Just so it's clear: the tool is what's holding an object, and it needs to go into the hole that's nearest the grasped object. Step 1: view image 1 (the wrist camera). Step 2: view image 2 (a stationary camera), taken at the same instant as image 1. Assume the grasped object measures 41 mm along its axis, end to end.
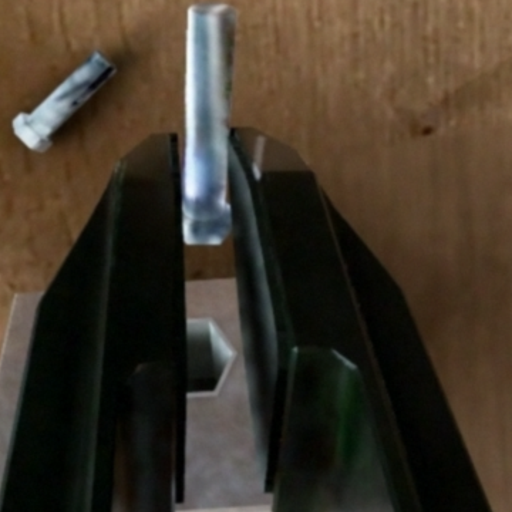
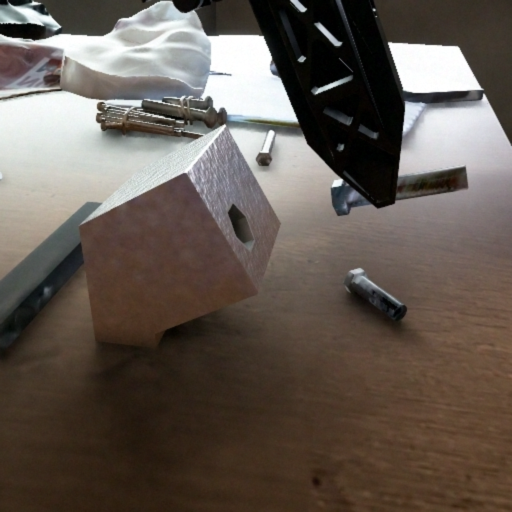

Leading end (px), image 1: [202, 228]
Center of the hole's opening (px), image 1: [191, 355]
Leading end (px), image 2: [334, 198]
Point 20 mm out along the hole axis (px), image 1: [183, 296]
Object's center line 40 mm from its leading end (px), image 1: [213, 12]
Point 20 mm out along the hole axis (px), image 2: [291, 204]
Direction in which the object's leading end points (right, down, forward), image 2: [-0.92, 0.12, 0.38]

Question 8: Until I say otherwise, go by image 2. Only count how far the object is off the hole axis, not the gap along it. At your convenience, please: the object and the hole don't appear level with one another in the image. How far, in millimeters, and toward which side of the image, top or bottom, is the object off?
Toward the bottom, 4.1 mm

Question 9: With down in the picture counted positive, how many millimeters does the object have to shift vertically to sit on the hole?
-4.1 mm

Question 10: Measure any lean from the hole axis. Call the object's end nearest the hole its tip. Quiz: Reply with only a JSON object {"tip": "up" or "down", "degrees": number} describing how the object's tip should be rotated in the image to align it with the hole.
{"tip": "down", "degrees": 13.9}

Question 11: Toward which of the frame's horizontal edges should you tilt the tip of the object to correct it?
Toward the bottom edge
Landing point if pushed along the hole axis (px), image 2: [242, 238]

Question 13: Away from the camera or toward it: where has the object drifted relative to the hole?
Toward it

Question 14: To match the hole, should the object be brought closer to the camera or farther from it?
Farther
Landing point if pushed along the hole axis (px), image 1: [212, 342]
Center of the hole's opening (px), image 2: [241, 226]
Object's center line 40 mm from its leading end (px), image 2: [464, 177]

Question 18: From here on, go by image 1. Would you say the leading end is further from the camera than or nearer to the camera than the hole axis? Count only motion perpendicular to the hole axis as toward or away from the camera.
Further

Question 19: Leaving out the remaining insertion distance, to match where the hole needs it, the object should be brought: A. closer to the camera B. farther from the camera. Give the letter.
A
